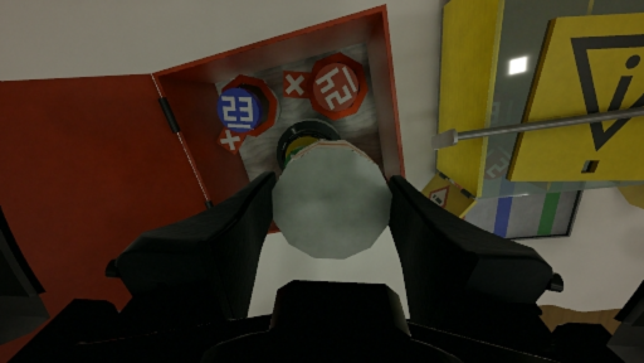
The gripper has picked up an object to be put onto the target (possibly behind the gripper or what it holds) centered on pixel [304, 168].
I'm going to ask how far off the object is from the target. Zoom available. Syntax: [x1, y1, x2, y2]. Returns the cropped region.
[260, 80, 420, 240]
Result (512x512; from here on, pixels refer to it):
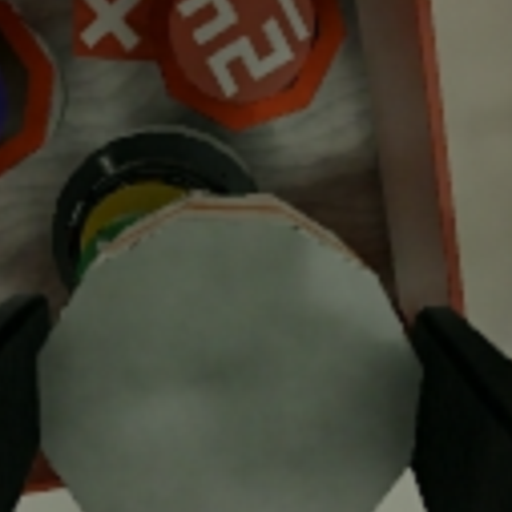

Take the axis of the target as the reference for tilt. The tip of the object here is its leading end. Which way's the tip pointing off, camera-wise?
Away from the camera.

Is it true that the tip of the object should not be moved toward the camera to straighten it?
No
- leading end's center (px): [225, 329]
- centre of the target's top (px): [140, 283]
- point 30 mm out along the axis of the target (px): [120, 325]
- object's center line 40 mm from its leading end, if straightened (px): [220, 410]
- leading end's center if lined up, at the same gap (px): [128, 308]
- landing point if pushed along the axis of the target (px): [227, 302]
